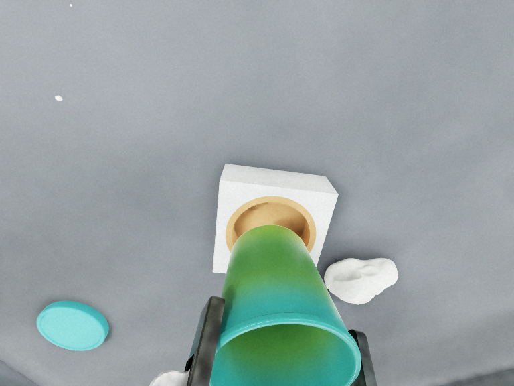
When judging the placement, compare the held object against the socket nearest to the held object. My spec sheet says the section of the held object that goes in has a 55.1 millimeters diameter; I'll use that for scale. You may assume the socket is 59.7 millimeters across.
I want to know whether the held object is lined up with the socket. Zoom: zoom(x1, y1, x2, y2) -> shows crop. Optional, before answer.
zoom(100, 86, 400, 386)
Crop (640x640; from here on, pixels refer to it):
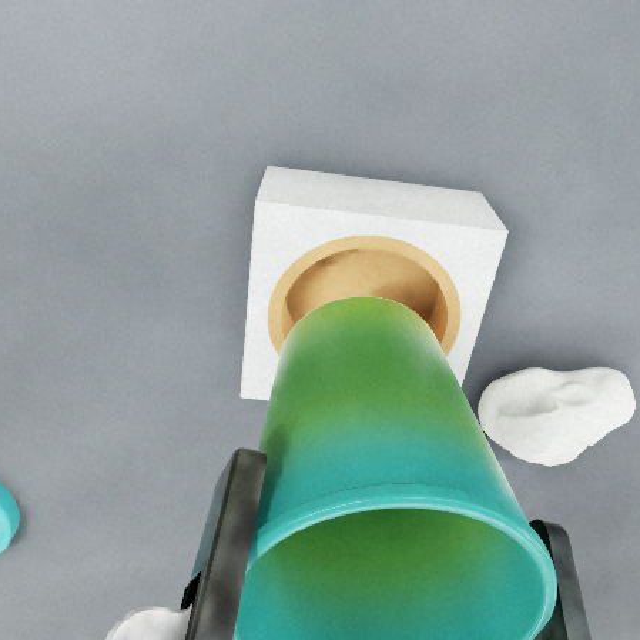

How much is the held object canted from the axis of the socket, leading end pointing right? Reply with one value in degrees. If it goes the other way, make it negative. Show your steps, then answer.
Leading end at (359, 360)
50 mm back along its center line: (374, 495)
If it were straight, that would be at (369, 495)
The difference has a component of 5.1 px right
At about 4.14 px/mm, that's 5.1 / 4.14 = 1.2 mm
Its back end leans asin(1.2 / 50) = 1° that way, so its leading end points left
=> -1

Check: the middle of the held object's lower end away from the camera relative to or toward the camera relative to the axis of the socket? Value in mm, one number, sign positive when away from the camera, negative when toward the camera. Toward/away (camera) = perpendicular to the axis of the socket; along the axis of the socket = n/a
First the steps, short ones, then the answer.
Leading end at (359, 360), socket at (364, 322)
Gap along the axis ≈ 18.9 mm
Pushed straight in, it lands at (356, 326)
Its miss has a component of 3.3 px away from the camera
Scale that way ≈ 2.31 px/mm
Offset = 3.3 / 2.31 = 1.4 mm
=> +1.4

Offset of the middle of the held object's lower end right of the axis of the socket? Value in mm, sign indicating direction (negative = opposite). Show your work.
Leading end at (359, 360), socket at (364, 322)
Gap along the axis ≈ 18.9 mm
Pushed straight in, it lands at (356, 326)
Its miss has a component of 7.8 px left
Scale that way ≈ 2.79 px/mm
Offset = 7.8 / 2.79 = 2.8 mm
=> -2.8
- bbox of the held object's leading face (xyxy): [280, 293, 437, 419]
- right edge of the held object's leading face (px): (437, 353)
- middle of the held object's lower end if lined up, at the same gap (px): (367, 356)
